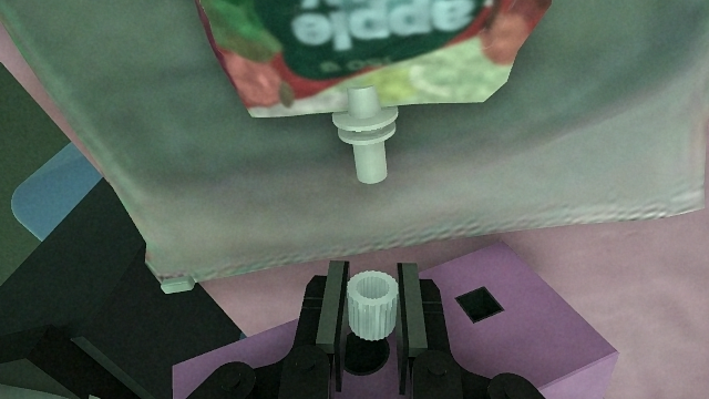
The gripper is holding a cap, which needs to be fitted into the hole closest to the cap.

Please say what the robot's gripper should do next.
Swing the cap's rear end 8° left and 5° toward the camera, pivoting on its leading end. Move the cap 4.9 mm left and 1.0 mm away from the camera. Then slide it straight in.
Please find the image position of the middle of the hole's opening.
(363, 351)
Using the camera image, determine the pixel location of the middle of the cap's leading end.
(372, 325)
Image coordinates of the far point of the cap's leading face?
(368, 309)
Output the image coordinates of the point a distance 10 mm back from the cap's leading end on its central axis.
(372, 303)
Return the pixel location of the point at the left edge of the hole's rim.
(340, 356)
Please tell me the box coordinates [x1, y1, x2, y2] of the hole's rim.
[340, 331, 386, 372]
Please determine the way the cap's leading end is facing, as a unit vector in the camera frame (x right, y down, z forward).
[0.01, 0.87, 0.49]
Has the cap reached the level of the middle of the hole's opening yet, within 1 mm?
no
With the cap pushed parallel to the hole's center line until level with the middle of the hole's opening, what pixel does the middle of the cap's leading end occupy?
(376, 350)
